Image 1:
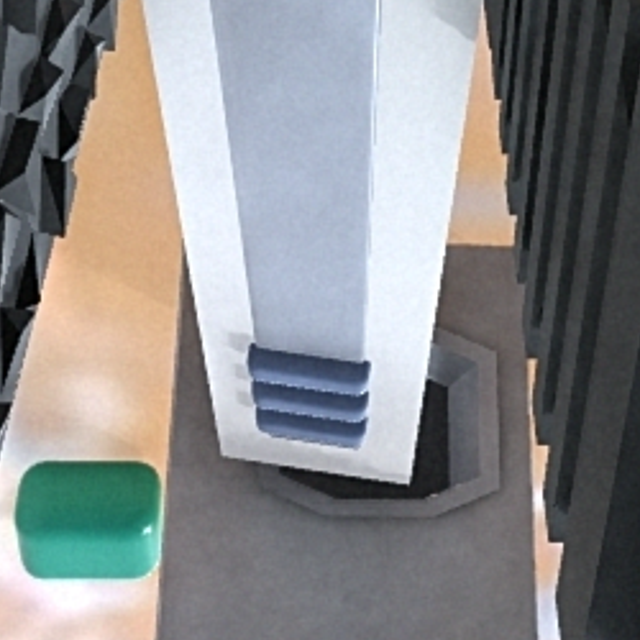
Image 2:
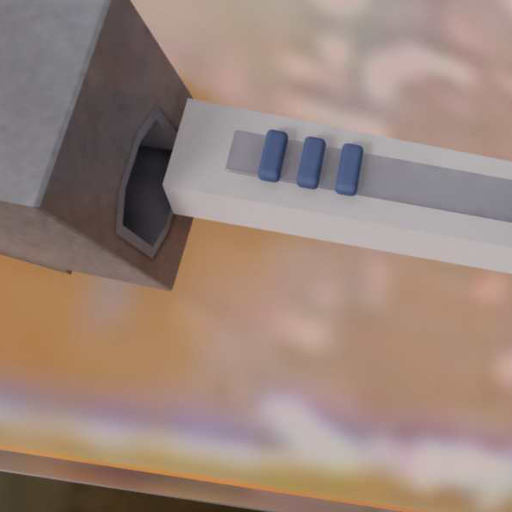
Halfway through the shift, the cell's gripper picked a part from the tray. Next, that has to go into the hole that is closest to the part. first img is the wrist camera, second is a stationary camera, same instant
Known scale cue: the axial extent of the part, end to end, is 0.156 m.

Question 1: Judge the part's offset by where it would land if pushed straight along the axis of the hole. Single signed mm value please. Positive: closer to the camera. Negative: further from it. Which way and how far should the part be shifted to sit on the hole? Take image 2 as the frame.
1.8

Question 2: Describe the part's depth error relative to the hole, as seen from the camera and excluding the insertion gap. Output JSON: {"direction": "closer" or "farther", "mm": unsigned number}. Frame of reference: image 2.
{"direction": "farther", "mm": 1.8}

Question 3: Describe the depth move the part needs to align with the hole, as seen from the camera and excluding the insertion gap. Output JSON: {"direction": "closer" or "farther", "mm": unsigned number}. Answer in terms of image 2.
{"direction": "closer", "mm": 1.8}

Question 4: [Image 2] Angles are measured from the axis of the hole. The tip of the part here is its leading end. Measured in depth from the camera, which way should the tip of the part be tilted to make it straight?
Away from the camera

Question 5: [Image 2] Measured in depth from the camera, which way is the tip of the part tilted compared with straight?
Toward the camera

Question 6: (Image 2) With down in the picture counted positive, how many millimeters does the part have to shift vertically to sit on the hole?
6.0 mm

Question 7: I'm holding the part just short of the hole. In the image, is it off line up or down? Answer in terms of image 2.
up
